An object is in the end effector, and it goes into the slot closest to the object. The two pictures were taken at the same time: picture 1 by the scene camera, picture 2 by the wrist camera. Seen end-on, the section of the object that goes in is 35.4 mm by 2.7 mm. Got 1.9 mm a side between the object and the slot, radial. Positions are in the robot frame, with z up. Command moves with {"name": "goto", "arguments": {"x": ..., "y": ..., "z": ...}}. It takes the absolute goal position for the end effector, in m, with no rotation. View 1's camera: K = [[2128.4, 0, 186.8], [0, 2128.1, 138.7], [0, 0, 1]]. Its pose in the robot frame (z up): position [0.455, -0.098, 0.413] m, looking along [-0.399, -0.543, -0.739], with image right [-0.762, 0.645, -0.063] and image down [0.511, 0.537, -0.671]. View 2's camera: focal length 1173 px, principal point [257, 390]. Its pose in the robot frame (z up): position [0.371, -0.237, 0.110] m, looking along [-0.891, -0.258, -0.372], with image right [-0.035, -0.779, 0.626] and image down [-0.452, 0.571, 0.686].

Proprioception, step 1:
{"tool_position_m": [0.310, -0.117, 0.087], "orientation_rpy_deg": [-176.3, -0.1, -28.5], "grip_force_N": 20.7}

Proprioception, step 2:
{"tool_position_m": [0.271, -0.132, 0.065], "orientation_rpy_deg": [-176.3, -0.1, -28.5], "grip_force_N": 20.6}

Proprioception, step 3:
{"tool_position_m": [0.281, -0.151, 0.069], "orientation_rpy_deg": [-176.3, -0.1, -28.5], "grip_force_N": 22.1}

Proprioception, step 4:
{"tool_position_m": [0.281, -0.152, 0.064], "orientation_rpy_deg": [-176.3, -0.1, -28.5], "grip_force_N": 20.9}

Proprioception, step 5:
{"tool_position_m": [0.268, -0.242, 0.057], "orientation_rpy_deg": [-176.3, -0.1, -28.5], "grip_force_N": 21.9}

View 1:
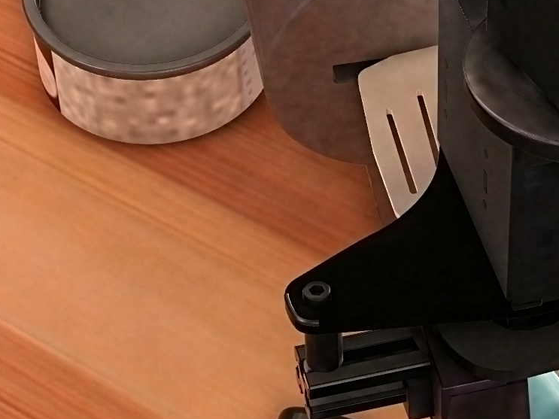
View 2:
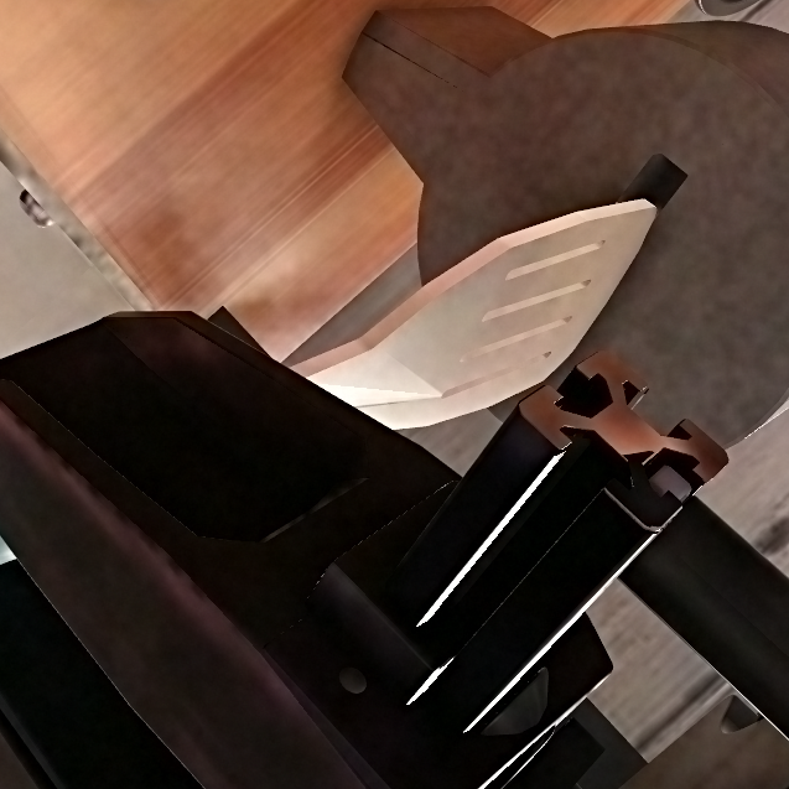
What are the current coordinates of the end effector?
[0.268, -0.242, 0.057]
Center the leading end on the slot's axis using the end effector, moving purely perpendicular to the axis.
{"name": "goto", "arguments": {"x": 0.270, "y": -0.243, "z": 0.053}}
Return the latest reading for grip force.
21.9 N
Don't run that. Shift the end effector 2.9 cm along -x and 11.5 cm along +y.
{"name": "goto", "arguments": {"x": 0.239, "y": -0.127, "z": 0.057}}
